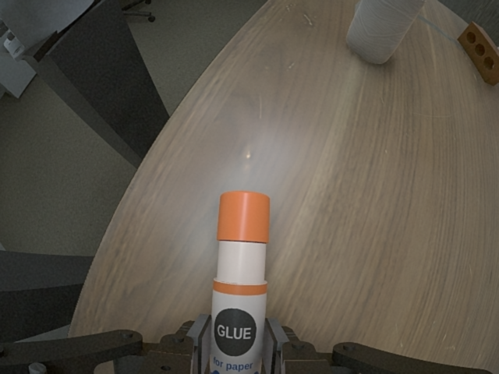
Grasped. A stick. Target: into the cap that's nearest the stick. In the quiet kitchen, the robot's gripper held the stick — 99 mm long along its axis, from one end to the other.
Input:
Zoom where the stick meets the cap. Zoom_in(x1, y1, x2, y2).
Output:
zoom_in(110, 194, 290, 374)
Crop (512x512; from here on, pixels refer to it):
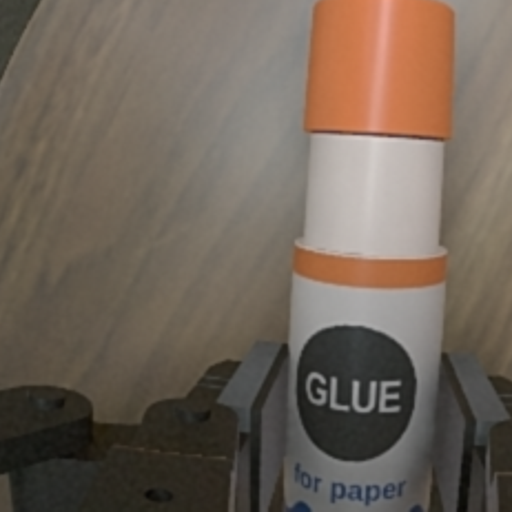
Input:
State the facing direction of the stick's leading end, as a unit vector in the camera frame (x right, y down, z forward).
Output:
[0.06, -0.96, 0.27]
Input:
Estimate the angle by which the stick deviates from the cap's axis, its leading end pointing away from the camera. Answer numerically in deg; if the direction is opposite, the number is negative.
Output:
0.1
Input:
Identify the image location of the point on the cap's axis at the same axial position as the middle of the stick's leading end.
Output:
[377, 139]
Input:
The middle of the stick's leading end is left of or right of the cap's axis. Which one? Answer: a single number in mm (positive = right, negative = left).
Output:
0.1
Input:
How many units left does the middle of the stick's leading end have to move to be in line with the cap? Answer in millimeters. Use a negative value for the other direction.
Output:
0.1
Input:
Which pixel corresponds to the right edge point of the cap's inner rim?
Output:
[444, 139]
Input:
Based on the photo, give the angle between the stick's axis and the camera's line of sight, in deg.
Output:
88.1
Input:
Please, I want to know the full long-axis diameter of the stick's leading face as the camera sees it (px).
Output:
133
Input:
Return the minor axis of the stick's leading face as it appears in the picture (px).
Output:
5
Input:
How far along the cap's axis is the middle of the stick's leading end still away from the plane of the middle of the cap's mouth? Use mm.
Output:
0.6 mm
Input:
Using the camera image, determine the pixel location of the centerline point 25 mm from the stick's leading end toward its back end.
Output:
[369, 271]
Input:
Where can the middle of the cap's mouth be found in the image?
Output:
[377, 136]
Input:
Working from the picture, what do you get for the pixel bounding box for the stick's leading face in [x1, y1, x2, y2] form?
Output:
[310, 133, 443, 142]
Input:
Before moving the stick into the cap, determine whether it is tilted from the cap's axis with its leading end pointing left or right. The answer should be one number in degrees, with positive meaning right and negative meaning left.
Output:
0.4
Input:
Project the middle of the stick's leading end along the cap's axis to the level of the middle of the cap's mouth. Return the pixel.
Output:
[377, 135]
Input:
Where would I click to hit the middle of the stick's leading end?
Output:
[377, 138]
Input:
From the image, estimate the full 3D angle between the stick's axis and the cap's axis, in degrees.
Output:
0.4
